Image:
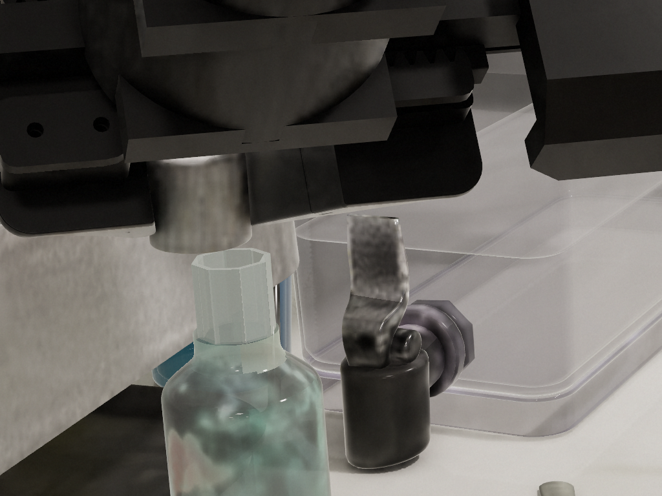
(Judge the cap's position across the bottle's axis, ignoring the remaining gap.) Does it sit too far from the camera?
Yes.

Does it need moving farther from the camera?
No.

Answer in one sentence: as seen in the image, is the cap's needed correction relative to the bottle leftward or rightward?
Its needed correction is rightward.

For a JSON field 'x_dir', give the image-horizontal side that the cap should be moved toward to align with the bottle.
right
